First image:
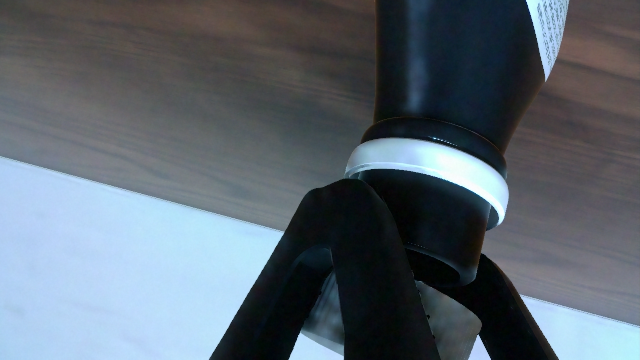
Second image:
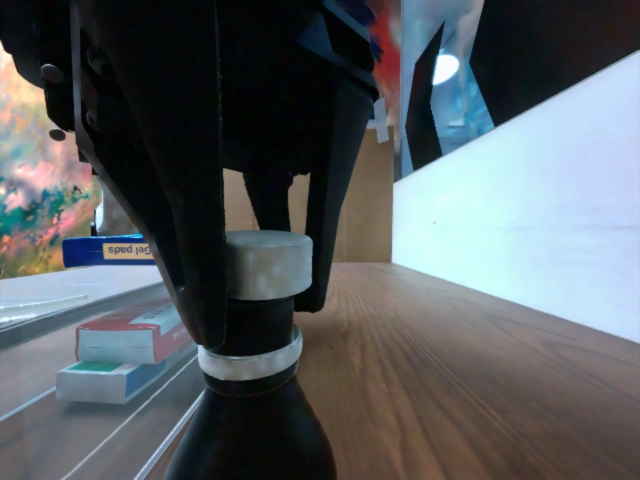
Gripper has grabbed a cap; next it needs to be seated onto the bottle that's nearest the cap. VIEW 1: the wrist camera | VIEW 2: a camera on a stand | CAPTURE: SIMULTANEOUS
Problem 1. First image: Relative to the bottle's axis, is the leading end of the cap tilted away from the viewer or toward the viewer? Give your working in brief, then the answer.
If it were straight, the cap would be seen about 77° from end-on
It's seen about 80° from end-on
Its back end leans 80 - 77 = 3° away from the viewer, so its leading end points toward the viewer
Answer: toward

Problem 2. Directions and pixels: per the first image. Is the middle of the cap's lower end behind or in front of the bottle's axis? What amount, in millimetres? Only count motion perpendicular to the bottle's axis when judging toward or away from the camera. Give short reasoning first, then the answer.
The first image: leading end at (399, 291), bottle at (404, 264)
The second image: leading end at (261, 280), bottle at (252, 295)
Let g be the gap along the axis, d the offset away from the first image's camera, and s the offset to the right in the first image
s ≈ 0.4 mm
In the first image it looks 5.0 mm out along the axis: 0.97 g + 0.26 d = 5.0
In the second image it looks 2.7 mm across the axis (right is positive): 0.98 d + 0.22 s = 2.7
Solving: g = 4.4 mm, d = 2.7 mm
Answer: behind, 2.7 mm
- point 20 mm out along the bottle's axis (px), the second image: (252, 229)
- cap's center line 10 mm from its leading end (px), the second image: (262, 248)
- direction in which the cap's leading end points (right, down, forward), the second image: [-0.05, 0.99, 0.16]
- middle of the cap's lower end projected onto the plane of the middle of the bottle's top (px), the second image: (261, 294)
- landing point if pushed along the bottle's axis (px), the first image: (405, 268)

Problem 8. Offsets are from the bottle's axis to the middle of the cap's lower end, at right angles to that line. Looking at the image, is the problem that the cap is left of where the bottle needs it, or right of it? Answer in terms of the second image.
It's right of it.

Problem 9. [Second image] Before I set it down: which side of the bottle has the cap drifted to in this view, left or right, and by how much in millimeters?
Right, 2.7 millimeters

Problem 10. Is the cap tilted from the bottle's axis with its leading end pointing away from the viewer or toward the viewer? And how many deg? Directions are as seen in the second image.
away, 8 deg

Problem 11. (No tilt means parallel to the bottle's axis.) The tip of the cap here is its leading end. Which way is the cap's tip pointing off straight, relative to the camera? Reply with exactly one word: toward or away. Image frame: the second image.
away
